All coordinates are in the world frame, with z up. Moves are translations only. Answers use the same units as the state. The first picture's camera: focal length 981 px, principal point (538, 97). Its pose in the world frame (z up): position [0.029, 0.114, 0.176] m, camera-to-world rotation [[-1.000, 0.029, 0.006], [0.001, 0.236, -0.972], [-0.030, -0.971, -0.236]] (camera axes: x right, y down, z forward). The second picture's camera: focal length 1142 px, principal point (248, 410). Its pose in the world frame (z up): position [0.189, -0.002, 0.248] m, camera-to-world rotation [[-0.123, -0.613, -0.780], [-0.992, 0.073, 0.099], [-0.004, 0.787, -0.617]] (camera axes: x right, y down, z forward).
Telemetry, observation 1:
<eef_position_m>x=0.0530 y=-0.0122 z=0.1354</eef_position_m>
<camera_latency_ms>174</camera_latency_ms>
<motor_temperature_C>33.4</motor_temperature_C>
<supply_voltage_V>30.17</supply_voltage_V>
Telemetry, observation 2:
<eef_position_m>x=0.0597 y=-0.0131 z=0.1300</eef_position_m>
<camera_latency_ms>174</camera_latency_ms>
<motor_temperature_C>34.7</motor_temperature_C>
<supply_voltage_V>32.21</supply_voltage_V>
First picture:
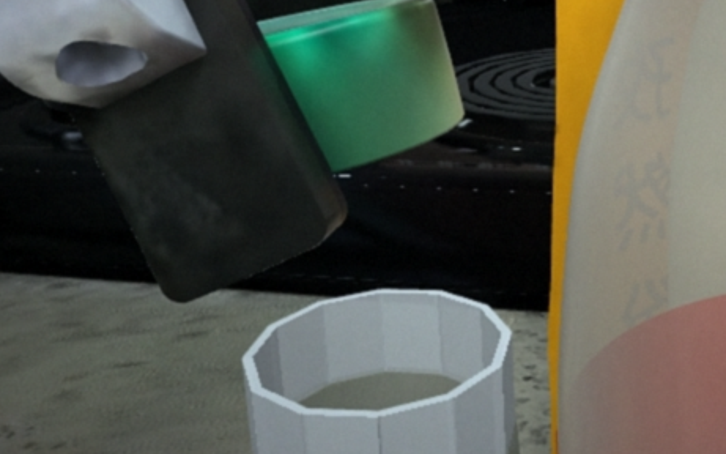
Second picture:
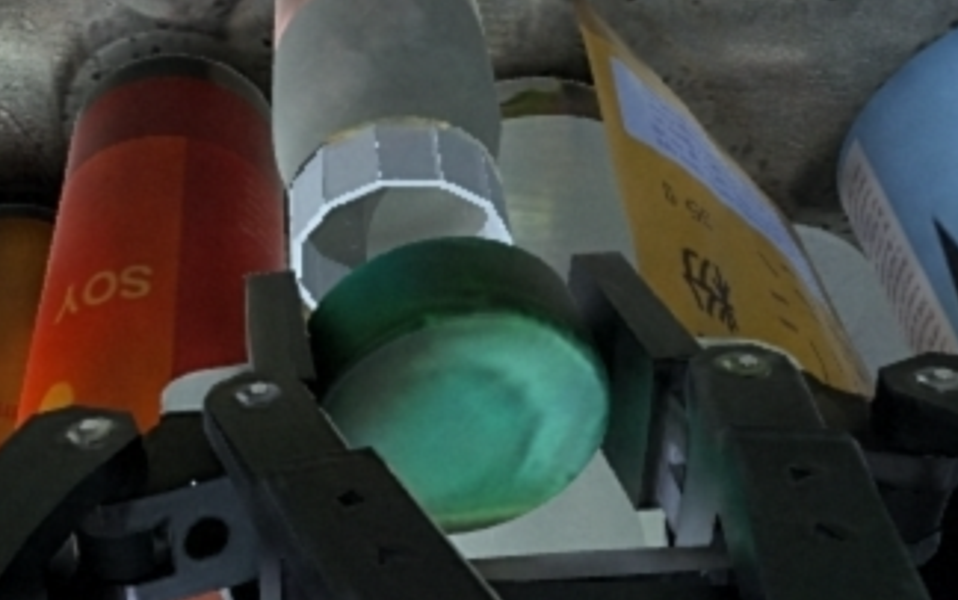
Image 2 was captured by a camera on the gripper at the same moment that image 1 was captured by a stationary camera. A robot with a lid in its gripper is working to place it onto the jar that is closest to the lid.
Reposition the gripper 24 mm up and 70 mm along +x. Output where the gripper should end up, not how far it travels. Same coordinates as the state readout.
x=0.1297 y=-0.0131 z=0.1540
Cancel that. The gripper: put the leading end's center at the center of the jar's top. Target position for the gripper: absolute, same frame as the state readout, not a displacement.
x=0.0521 y=-0.0099 z=0.1028
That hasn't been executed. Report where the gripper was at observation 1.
x=0.0530 y=-0.0122 z=0.1354
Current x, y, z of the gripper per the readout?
x=0.0597 y=-0.0131 z=0.1300
